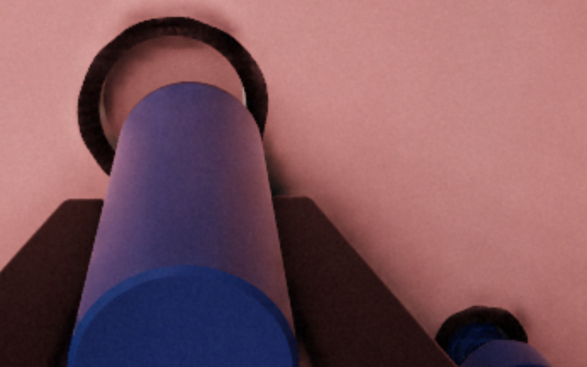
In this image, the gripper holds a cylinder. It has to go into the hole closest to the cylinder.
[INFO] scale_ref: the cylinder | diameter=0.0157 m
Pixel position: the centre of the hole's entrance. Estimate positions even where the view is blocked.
(173, 109)
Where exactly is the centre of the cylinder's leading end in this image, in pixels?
(190, 149)
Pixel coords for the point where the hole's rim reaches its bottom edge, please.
(175, 182)
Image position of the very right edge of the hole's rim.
(247, 108)
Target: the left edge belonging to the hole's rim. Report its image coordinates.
(98, 111)
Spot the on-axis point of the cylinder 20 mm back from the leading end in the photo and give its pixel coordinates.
(188, 216)
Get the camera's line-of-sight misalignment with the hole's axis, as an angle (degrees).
9
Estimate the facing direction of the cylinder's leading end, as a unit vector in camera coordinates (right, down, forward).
[-0.08, -0.35, 0.93]
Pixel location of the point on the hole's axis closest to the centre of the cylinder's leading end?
(173, 121)
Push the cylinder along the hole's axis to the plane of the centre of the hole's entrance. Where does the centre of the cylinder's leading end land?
(189, 136)
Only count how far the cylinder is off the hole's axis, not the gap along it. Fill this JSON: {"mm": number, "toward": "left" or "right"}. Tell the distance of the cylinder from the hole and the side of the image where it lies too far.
{"mm": 1.8, "toward": "right"}
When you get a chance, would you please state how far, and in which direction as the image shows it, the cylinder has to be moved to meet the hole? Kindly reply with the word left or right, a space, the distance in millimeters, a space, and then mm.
left 1.8 mm
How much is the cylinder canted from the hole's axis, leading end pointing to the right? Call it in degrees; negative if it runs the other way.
1
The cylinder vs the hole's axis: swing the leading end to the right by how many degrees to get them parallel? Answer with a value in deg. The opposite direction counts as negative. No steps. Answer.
-1
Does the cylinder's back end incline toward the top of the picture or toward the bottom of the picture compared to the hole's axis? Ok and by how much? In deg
7 degrees down
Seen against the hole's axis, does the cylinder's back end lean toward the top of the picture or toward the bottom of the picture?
down
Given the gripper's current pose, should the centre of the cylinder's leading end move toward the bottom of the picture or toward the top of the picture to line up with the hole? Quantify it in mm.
3.2 mm up
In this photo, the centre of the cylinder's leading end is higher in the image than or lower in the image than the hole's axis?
lower
